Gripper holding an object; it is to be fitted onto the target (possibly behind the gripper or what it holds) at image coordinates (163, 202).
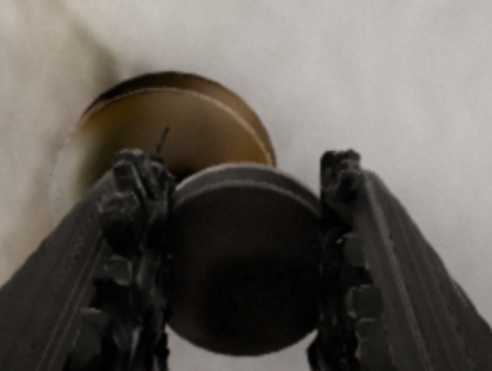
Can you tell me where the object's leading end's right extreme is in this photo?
(337, 260)
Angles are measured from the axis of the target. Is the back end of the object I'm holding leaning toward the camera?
No.
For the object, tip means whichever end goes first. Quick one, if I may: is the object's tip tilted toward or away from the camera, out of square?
Toward
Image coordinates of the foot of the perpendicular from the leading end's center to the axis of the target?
(147, 262)
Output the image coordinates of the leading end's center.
(243, 247)
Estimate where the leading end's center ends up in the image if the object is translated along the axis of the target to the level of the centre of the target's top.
(246, 189)
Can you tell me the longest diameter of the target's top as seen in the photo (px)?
231 px
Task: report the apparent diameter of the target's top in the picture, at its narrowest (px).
222 px
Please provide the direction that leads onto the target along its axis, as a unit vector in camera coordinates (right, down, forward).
[0.00, -0.11, 0.99]
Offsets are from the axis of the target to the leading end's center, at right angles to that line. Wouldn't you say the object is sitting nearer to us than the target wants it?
Yes
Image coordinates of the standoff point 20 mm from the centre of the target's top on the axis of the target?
(142, 283)
